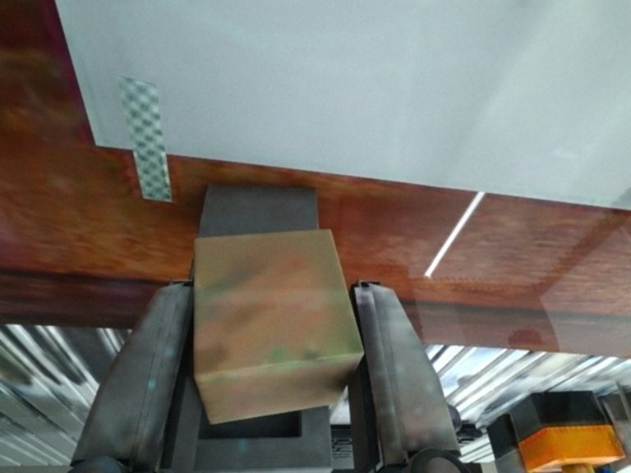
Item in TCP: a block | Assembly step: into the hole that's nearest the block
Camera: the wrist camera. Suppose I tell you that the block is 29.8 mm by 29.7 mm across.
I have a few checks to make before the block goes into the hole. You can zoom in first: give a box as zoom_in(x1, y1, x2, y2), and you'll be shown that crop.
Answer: zoom_in(120, 163, 430, 473)
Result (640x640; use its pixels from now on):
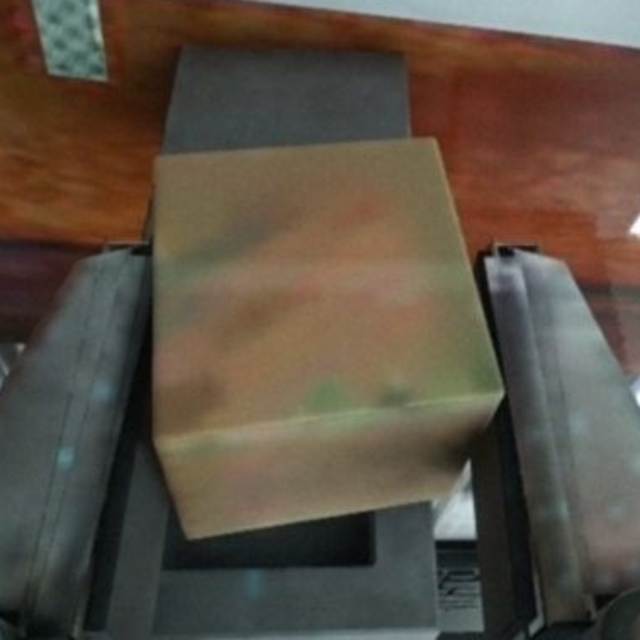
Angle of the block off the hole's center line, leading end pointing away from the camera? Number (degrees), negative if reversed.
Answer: 1
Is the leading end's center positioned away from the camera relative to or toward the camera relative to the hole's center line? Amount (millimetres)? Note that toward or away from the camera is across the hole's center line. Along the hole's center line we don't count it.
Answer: toward, 3 mm
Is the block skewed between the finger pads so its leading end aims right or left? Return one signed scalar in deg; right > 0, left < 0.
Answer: -3
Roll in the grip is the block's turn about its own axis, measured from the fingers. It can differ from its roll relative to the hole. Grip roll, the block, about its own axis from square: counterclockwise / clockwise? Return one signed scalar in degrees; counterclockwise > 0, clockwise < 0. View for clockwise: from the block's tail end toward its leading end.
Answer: 9
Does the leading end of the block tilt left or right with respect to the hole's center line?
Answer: left
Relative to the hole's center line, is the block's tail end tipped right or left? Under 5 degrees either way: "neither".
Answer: neither
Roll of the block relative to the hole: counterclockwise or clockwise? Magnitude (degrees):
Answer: counterclockwise, 9 degrees
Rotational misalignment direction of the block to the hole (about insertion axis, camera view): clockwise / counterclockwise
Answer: counterclockwise
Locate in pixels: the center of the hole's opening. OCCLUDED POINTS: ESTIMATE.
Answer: (267, 450)
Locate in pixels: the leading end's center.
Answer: (307, 391)
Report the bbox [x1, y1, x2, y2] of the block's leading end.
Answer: [180, 274, 451, 541]
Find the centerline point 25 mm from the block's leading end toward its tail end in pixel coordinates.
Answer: (314, 290)
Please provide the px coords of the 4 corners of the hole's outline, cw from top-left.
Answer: (173, 351), (372, 352), (376, 566), (139, 571)
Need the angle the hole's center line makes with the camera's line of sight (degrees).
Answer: 20 degrees
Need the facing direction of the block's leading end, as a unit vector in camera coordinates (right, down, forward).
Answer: [-0.12, 0.63, 0.77]
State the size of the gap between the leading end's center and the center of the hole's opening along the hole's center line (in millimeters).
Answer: 27 mm
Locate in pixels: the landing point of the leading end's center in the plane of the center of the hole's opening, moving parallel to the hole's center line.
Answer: (307, 466)
